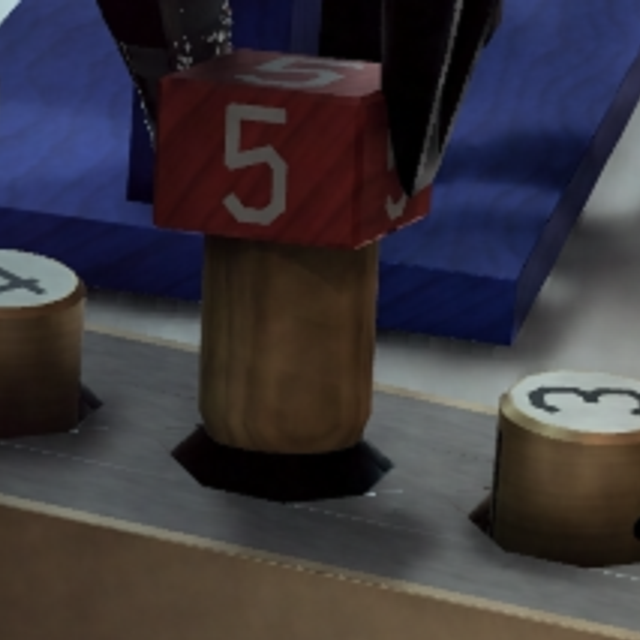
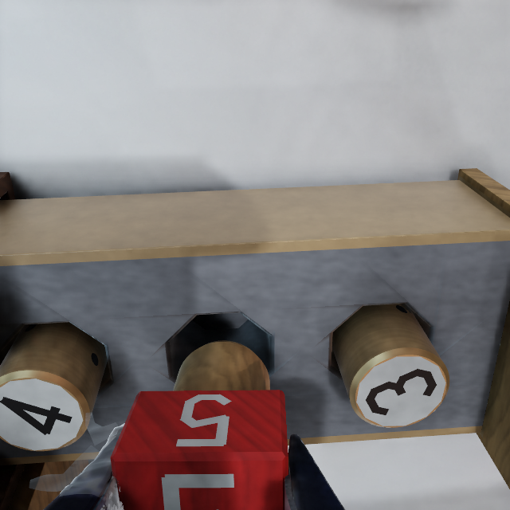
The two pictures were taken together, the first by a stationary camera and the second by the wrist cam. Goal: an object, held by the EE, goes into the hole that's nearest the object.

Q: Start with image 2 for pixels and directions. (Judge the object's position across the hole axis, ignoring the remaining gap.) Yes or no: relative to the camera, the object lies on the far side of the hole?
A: Yes

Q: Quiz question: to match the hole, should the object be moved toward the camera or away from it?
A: Toward it

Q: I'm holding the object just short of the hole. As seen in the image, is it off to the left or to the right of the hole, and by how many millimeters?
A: To the right, 0.9 mm

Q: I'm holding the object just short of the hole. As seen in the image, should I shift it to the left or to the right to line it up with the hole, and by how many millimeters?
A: To the left, 0.9 mm

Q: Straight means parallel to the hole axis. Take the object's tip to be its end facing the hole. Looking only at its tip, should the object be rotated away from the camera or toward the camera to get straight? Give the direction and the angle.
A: Toward the camera, 8°

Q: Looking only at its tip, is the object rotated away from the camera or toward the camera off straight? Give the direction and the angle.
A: Away from the camera, 8°

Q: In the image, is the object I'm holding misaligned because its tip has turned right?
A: Yes

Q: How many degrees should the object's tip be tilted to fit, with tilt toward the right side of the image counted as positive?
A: -5°
